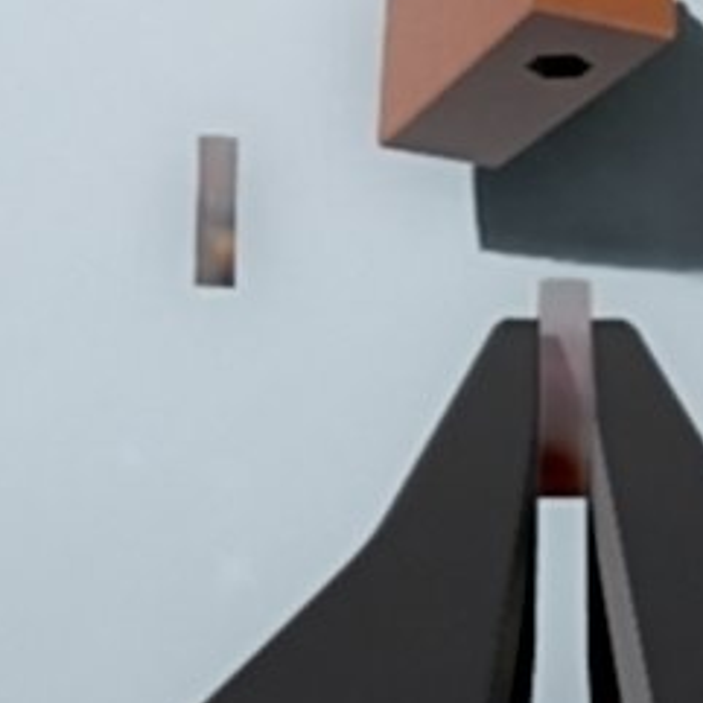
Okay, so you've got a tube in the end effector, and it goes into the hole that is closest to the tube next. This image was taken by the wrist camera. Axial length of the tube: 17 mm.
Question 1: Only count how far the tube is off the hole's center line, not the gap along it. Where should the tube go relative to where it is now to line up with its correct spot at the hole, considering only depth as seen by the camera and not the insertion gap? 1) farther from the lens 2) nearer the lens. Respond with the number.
2

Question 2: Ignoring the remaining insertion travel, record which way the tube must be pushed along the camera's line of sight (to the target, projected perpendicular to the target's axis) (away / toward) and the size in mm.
Toward, 2 mm

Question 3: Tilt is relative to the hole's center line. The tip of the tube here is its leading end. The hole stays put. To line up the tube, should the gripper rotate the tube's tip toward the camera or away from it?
Rotate the tip 6° away from the camera.

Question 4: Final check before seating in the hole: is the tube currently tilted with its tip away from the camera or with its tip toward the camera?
It is tilted with its tip 6° toward the camera.

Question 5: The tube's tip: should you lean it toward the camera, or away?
away
